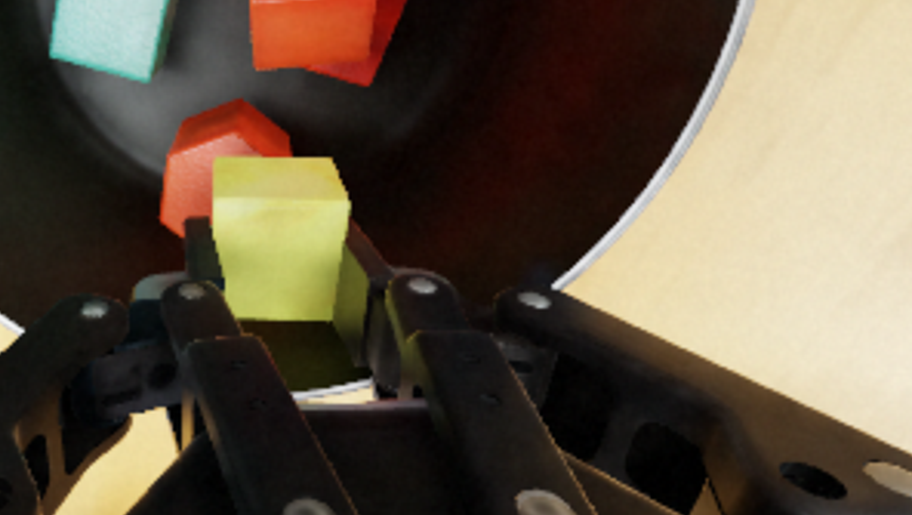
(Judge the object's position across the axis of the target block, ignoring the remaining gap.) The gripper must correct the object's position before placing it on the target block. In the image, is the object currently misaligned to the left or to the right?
To the right

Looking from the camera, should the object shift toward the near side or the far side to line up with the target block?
Far side

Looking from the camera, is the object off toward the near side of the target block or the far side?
Near side

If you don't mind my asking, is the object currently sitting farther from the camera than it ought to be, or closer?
closer

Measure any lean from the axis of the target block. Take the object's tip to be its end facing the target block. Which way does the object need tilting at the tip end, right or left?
Right

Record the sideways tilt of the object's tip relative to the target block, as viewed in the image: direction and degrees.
Left, 4°
